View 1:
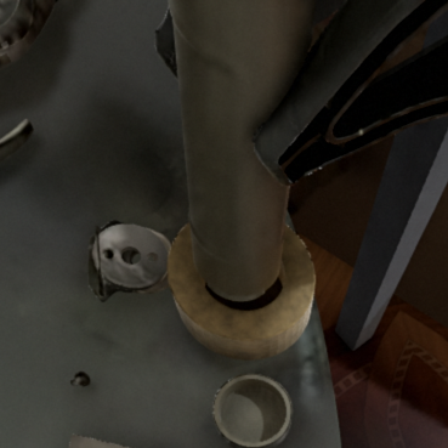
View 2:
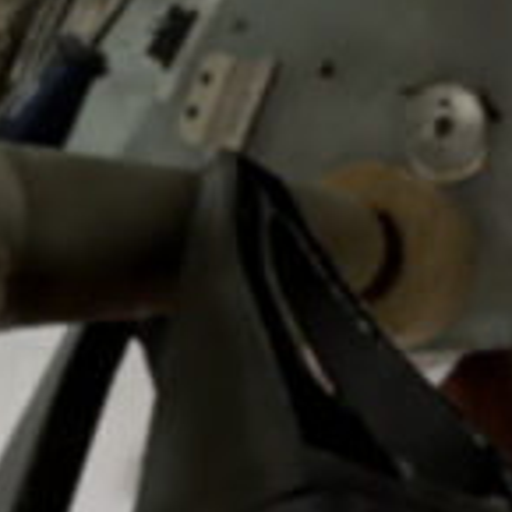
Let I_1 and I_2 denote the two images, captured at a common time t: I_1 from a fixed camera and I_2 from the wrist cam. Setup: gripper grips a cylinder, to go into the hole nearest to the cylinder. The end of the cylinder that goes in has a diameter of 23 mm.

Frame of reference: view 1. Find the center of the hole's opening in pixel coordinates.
[243, 271]
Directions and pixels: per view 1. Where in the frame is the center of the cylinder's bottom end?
[237, 272]
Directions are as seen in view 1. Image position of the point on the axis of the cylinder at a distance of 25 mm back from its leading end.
[238, 214]
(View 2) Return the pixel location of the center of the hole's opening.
[356, 254]
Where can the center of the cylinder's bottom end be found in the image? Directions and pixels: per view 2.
[346, 245]
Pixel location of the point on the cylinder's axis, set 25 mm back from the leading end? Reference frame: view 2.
[291, 243]
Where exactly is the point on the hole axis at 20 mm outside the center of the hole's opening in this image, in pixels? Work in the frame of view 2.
[304, 245]
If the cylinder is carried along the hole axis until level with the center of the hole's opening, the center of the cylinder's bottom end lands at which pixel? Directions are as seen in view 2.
[351, 246]
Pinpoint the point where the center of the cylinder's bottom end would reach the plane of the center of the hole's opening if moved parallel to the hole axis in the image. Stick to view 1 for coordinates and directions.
[237, 276]
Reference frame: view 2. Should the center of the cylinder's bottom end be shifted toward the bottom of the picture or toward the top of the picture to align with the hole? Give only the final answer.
down
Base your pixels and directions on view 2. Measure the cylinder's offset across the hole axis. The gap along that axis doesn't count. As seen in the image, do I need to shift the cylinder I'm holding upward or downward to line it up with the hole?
downward
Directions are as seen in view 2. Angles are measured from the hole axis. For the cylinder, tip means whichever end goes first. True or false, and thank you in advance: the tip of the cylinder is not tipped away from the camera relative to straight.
False
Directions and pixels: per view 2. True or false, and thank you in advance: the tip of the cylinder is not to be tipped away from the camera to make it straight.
True
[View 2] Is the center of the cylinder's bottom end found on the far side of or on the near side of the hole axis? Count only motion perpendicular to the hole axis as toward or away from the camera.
far side
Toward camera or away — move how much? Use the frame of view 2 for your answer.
1.5 mm toward the camera.
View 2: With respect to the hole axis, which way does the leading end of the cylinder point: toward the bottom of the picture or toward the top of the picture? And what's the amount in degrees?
up, 4°
